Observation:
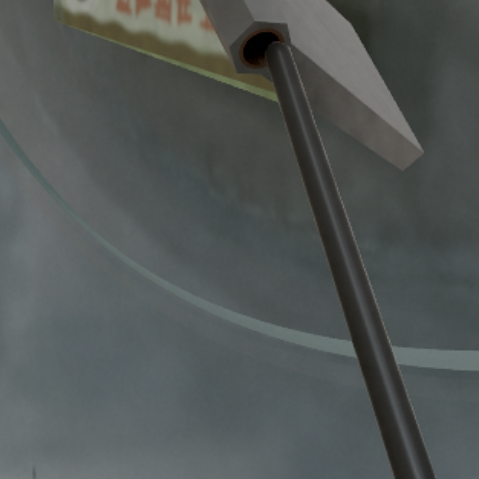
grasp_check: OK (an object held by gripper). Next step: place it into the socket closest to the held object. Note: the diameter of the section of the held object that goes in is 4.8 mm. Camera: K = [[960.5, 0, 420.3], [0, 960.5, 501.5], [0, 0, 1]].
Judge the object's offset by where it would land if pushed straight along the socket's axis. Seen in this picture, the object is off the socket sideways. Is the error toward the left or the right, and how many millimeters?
Toward the right, 2.0 mm
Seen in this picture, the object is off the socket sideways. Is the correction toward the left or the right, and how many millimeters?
Toward the left, 2.0 mm
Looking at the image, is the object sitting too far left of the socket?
No
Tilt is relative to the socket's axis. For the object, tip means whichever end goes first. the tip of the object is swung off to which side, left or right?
right
